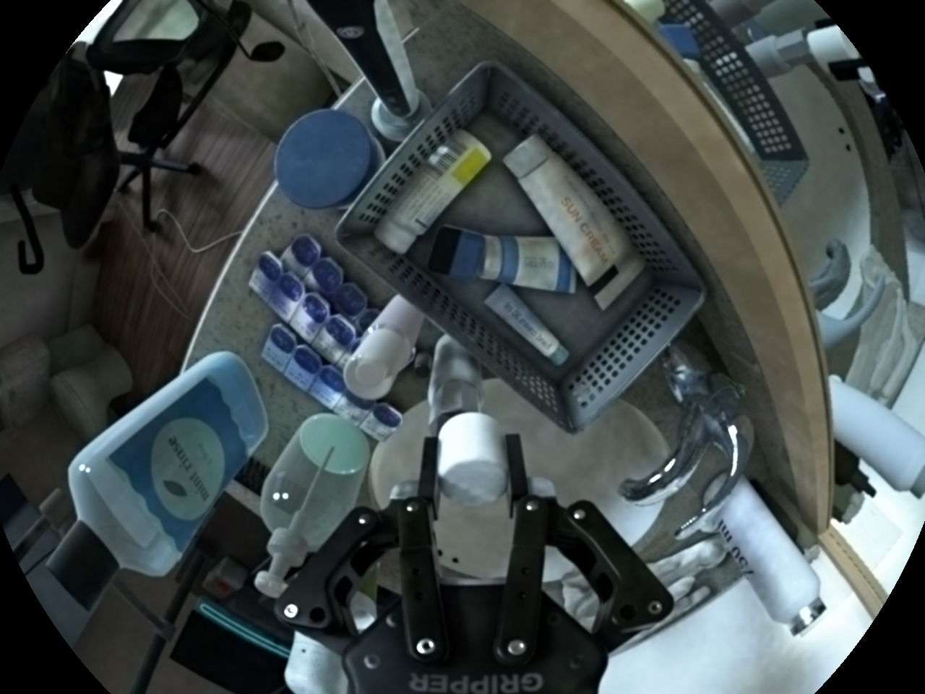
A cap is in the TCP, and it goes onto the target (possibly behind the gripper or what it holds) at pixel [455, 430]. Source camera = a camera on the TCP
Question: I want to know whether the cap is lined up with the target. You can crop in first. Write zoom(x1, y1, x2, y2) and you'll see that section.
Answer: zoom(400, 370, 560, 530)
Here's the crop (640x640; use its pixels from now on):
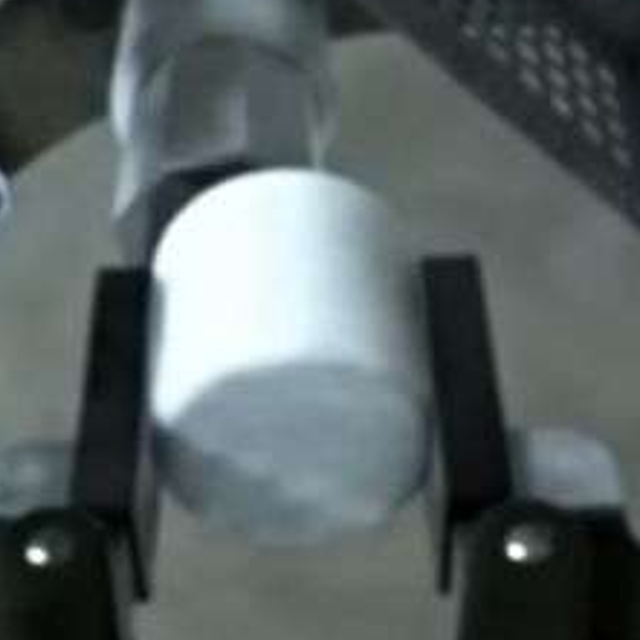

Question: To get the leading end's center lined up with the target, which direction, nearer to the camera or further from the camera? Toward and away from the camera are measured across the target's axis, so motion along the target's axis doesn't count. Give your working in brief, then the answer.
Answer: Leading end at x=286, y=270, target at x=222, y=242
Gap along the axis ≈ 2.9 mm
Pushed straight on, it lands at x=285, y=257
Its miss has a component of 16.7 px further from the camera
Scale that way ≈ 6.13 px/mm
Offset = 16.7 / 6.13 = 2.7 mm
So: nearer

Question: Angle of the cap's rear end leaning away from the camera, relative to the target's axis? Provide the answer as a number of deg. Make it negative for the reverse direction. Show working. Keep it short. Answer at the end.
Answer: If it were straight, the cap would be seen about 36° from end-on
It's seen about 39° from end-on
Its rear end leans 39 - 36 = 3° further from the camera, so its leading end points nearer to the camera
So: +3
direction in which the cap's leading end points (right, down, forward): [0.00, -0.40, 0.92]
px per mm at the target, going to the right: 7.6
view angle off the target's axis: 35°
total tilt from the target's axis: 3°
